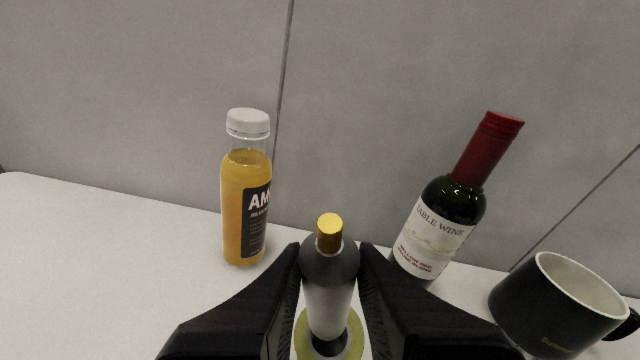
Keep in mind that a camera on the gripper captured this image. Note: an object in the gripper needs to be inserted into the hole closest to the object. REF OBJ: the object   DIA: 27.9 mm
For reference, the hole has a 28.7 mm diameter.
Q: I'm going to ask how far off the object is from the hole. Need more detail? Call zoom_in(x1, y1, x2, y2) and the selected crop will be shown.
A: zoom_in(270, 210, 420, 360)
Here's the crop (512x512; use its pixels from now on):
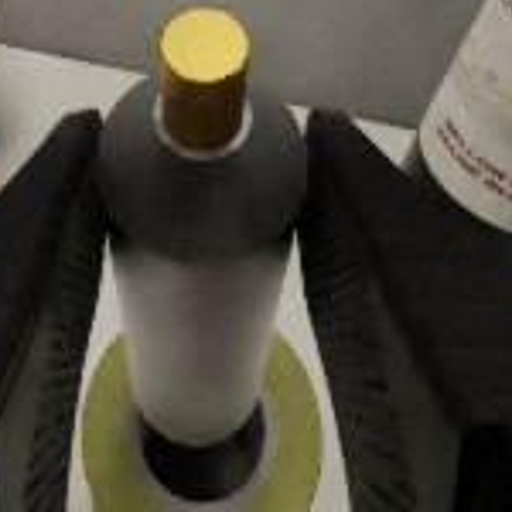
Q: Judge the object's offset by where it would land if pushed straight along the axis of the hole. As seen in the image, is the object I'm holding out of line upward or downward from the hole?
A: upward
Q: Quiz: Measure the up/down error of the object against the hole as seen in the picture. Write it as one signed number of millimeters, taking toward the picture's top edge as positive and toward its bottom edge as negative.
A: +6.9 mm
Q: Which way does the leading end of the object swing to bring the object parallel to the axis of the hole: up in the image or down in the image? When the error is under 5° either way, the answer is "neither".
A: neither
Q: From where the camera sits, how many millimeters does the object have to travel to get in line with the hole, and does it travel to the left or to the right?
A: 1.5 mm, to the right
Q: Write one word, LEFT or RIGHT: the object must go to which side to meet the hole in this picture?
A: RIGHT
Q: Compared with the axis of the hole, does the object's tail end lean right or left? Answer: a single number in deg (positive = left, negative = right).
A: 1
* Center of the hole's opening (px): (201,424)
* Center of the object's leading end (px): (195,371)
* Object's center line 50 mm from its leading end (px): (197,288)
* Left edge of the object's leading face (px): (131,371)
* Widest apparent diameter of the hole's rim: 150 px
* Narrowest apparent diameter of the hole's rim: 127 px
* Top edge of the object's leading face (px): (194,303)
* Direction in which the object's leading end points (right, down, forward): [0.01, 0.71, 0.70]
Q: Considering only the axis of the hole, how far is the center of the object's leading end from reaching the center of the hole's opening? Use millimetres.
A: Can't tell exactly when looking along the axis: about 7 to 30 mm. A side view would settle it.
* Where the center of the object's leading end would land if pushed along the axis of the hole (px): (194,389)
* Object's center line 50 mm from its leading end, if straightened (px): (201,289)
